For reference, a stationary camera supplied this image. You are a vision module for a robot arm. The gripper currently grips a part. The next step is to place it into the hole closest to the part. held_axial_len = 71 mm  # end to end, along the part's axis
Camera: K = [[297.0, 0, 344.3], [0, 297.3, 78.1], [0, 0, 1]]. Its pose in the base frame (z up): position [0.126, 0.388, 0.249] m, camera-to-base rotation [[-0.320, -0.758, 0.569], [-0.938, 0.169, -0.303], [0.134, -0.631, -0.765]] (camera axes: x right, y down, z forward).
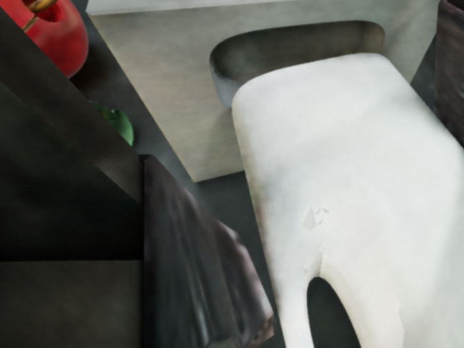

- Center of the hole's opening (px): (303, 70)
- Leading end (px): (315, 100)
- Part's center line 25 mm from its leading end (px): (356, 182)
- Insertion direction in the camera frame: [-0.32, -0.76, 0.57]
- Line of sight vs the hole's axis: 51°
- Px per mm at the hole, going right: 3.9
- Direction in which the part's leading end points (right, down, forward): [-0.41, -0.64, 0.64]
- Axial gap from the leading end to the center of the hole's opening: 6 mm
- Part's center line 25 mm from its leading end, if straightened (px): (345, 192)
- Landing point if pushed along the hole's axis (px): (309, 81)

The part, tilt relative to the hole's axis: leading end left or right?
Left

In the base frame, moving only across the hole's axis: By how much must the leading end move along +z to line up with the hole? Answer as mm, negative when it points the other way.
5

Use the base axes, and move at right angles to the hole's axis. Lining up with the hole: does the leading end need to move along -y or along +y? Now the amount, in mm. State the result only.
+y, 2 mm

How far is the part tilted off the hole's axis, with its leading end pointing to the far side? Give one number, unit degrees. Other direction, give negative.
7

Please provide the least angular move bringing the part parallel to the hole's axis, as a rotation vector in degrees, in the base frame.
[0, -8, -5]

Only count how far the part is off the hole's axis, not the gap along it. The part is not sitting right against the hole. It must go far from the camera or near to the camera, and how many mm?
Near to the camera, by 5 mm.

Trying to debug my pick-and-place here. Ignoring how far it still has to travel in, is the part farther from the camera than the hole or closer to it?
Farther
